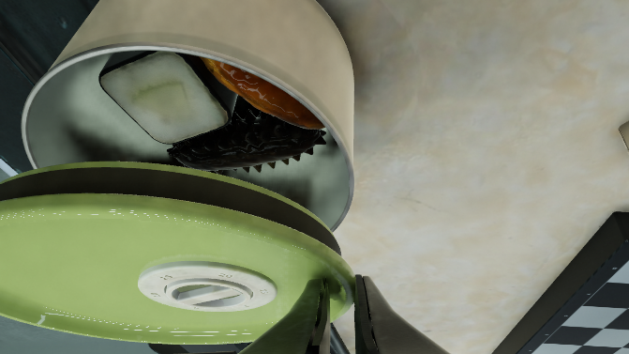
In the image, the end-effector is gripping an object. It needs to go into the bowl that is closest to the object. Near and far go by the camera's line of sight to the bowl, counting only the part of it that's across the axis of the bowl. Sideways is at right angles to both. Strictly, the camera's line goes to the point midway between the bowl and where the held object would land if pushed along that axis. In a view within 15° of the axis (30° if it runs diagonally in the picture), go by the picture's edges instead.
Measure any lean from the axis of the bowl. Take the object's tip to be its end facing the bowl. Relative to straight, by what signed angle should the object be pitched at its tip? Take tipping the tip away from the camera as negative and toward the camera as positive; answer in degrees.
-7°

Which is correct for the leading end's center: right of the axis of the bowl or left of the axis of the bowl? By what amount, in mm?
0.0 mm

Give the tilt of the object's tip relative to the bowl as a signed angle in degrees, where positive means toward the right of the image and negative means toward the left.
-7°
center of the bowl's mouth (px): [200, 182]
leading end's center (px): [177, 253]
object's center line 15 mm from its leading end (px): [169, 298]
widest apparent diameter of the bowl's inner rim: 327 px
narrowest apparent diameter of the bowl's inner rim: 196 px
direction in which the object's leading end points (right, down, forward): [-0.04, -0.86, 0.51]
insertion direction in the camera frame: [0.01, -0.77, 0.64]
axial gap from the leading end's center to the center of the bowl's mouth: 30.8 mm
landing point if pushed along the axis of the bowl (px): [199, 183]
